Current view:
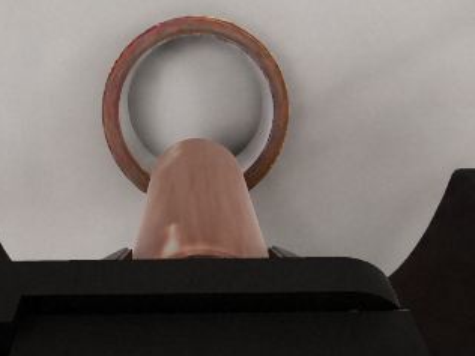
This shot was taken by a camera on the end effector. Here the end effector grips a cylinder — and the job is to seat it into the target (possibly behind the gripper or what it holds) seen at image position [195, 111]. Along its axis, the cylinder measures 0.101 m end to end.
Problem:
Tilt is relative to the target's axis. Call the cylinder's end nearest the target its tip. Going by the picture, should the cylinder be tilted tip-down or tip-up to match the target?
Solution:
tip-down

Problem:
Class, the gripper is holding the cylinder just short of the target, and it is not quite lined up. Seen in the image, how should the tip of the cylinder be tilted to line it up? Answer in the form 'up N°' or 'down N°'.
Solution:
down 4°

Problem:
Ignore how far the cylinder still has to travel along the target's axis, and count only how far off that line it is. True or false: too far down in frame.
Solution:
True

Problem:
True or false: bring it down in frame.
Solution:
False

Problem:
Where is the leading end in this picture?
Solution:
(197, 184)

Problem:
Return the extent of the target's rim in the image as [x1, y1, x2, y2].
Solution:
[119, 34, 273, 191]

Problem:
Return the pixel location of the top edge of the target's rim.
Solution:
(195, 33)

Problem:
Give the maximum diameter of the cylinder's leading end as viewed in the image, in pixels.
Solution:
94 px

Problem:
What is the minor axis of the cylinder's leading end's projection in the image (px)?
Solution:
93 px

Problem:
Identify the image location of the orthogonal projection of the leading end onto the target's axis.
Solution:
(196, 116)

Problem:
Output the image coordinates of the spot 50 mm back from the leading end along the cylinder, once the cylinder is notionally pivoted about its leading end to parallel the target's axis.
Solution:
(200, 227)

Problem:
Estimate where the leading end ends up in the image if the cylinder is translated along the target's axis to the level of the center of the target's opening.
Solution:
(196, 174)

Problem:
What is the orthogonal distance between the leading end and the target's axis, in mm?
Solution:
31 mm
